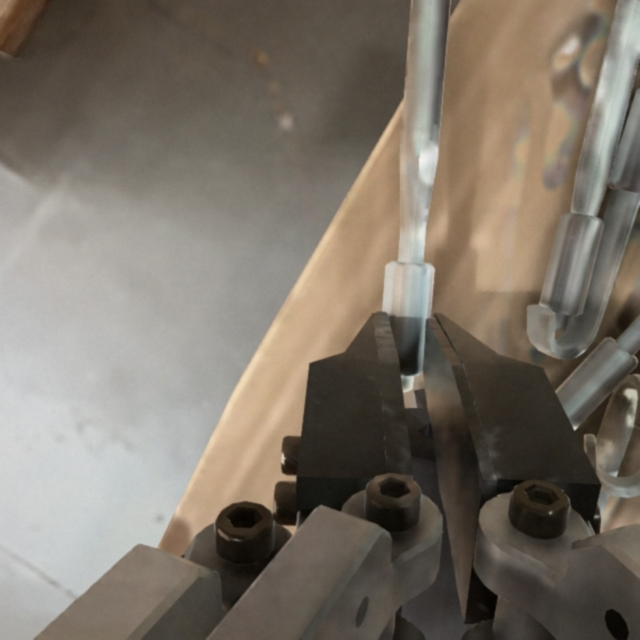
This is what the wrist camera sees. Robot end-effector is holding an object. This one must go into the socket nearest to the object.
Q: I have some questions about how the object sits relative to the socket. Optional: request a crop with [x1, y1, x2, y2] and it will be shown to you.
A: [270, 250, 520, 500]
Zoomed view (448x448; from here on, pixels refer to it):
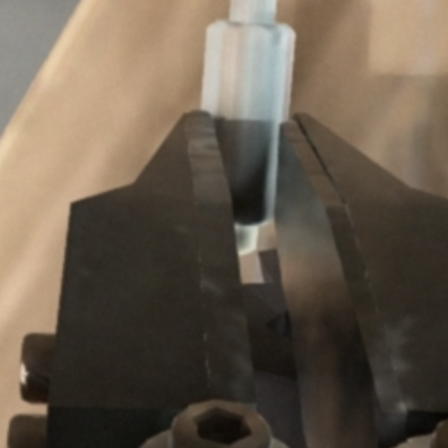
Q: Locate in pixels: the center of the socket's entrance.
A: (322, 329)
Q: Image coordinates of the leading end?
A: (233, 251)
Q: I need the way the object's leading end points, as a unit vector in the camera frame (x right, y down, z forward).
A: [-0.06, 0.99, 0.15]
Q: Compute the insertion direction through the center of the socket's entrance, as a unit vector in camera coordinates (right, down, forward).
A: [-0.08, 0.98, 0.18]
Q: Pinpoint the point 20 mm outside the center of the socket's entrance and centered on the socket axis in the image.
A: (345, 131)
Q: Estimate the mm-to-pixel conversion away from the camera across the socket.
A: 3.2
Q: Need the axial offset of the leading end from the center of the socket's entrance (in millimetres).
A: 5.8
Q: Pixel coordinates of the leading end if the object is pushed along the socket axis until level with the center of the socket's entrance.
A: (228, 306)
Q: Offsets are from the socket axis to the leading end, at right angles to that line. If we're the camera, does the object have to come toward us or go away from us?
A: toward us
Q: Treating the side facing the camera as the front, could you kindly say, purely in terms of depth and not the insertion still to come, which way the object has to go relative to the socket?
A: Toward the front
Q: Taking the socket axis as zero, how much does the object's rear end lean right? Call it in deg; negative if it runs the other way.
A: -1
